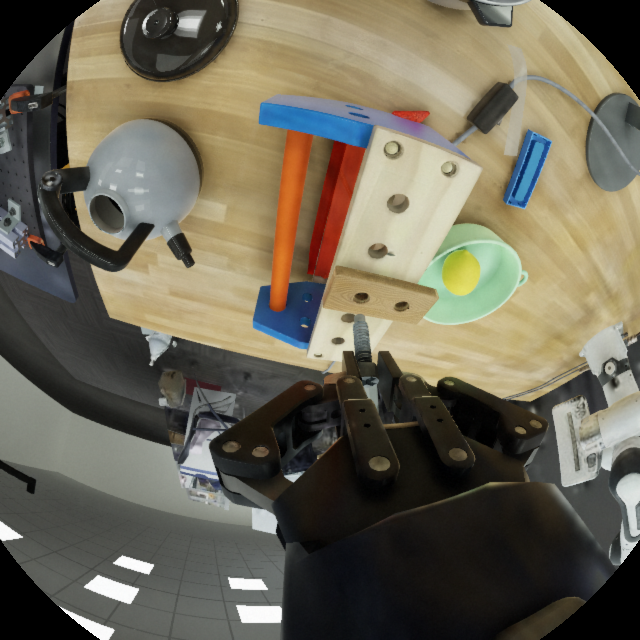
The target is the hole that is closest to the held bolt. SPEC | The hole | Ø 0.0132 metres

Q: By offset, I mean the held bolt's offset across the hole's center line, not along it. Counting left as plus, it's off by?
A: 2.7 mm
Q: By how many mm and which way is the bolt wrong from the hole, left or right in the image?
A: 2.7 mm left
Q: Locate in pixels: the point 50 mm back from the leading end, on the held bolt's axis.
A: [365, 379]
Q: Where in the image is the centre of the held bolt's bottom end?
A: [359, 317]
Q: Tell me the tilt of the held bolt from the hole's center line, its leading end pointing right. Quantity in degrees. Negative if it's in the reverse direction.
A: -1
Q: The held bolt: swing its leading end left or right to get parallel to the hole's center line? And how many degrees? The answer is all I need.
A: right, 1 degree
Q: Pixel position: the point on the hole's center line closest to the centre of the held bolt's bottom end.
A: [363, 318]
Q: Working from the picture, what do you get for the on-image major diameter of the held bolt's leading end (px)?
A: 11 px
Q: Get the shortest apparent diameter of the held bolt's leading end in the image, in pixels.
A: 7 px
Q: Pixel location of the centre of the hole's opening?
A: [361, 298]
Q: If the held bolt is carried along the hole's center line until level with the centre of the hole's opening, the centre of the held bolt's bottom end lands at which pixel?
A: [357, 297]
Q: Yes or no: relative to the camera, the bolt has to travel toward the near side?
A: No
